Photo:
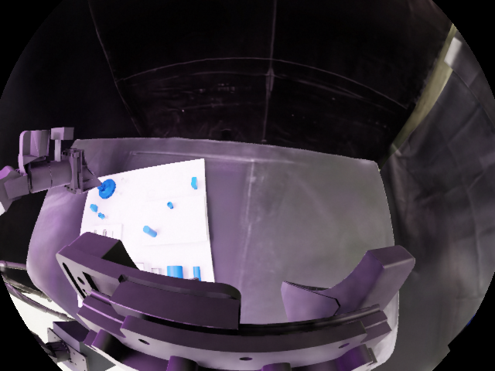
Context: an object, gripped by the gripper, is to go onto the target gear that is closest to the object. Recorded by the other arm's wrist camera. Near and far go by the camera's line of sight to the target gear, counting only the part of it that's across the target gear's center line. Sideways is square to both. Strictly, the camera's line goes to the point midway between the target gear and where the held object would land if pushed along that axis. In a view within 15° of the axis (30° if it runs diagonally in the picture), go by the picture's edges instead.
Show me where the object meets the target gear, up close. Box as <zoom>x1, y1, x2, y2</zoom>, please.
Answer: <zoom>50, 130, 150, 230</zoom>
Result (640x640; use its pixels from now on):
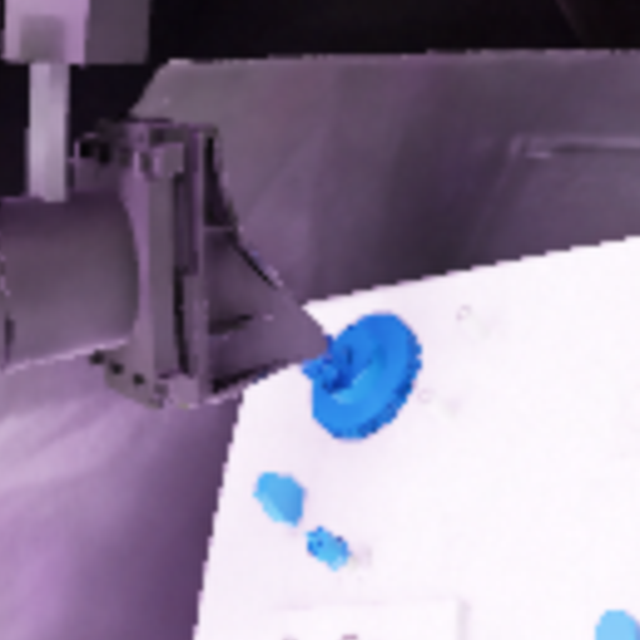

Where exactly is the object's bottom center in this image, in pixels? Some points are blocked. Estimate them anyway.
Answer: [328, 366]

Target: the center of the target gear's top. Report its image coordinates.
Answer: [345, 358]

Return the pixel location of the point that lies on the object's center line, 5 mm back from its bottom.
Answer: [322, 360]

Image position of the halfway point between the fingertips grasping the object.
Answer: [312, 336]

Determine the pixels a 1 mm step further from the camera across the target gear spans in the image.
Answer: 1.4

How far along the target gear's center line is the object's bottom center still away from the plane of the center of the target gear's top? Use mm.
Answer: Unclear from this far: roughly 0 to 55 mm. A closer look would help.

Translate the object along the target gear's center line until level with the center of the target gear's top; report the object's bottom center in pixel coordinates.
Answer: [337, 374]

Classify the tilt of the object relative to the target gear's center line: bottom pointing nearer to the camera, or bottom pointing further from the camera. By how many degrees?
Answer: Can't tell exactly from this view: probably between 12 deg nearer and 19 deg further. A closer look or another angle would help.

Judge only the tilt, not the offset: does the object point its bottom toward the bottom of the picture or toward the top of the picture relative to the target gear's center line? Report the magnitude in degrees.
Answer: Can't tell exactly from this view: somewhere between 4 deg up and 28 deg down. A closer look or another angle would help.
